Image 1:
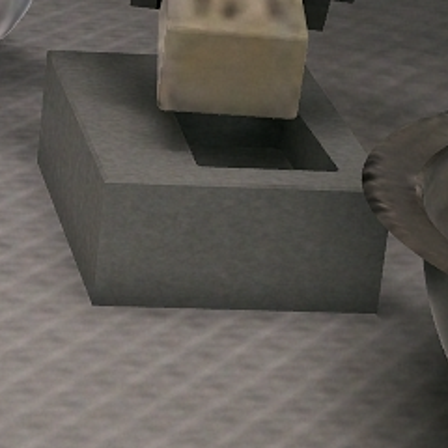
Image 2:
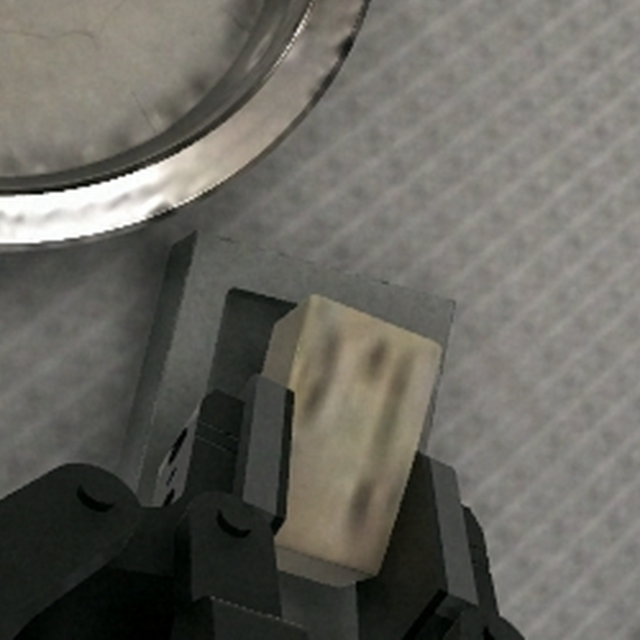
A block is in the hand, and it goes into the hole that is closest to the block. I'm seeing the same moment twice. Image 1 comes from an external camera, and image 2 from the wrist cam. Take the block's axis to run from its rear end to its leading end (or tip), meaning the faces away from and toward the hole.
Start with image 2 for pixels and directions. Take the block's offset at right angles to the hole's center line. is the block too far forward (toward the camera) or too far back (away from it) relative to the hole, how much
too far back, 4.2 mm
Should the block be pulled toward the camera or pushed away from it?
pulled
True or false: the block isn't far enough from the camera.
False
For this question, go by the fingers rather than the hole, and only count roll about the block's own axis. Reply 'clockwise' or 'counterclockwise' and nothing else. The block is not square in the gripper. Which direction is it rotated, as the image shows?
counterclockwise
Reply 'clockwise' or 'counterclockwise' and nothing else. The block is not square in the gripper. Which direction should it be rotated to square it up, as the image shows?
clockwise
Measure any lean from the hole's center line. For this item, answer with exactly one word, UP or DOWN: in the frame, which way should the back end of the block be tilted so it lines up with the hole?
DOWN
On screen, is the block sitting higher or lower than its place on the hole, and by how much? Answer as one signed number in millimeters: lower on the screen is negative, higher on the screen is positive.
-6.1 mm
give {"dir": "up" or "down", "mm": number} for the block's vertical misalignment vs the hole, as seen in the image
{"dir": "down", "mm": 6.1}
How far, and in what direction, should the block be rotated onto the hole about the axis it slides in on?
7 degrees counterclockwise
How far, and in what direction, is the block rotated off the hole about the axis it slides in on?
7 degrees clockwise
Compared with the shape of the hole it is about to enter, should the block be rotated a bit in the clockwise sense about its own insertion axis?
No
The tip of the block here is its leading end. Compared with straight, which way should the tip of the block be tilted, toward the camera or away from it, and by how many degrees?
Away from the camera, 4°
